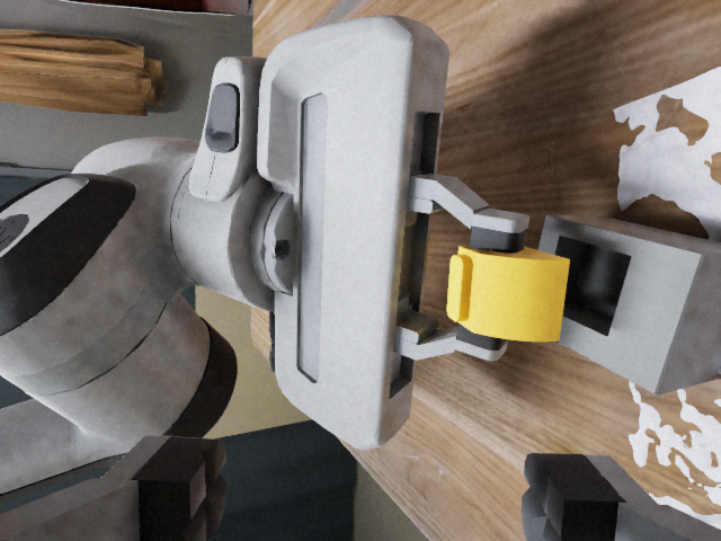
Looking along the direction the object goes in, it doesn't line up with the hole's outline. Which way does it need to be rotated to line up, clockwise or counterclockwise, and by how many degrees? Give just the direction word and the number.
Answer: clockwise 5

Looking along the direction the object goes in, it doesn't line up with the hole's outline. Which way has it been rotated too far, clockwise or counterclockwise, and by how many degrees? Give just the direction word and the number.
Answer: counterclockwise 5

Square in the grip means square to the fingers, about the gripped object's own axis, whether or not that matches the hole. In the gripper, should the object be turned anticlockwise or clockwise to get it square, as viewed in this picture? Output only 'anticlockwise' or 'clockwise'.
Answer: clockwise

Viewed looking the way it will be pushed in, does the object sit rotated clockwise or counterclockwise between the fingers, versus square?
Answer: counterclockwise

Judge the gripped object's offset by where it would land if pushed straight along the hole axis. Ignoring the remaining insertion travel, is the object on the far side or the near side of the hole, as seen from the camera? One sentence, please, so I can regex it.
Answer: It is on the far side.

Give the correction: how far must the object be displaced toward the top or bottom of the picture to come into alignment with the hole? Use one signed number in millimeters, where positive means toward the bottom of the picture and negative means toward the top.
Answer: -1.3 mm

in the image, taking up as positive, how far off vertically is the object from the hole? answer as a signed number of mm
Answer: -1.3 mm

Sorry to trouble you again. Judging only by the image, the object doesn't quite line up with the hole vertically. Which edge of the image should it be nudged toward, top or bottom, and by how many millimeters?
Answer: Top, 1.3 mm

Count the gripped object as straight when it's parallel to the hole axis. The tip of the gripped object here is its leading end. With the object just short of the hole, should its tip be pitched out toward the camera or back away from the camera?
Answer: Back away from the camera

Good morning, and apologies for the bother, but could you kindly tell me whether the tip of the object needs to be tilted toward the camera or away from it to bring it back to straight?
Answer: Away

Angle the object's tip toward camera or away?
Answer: away
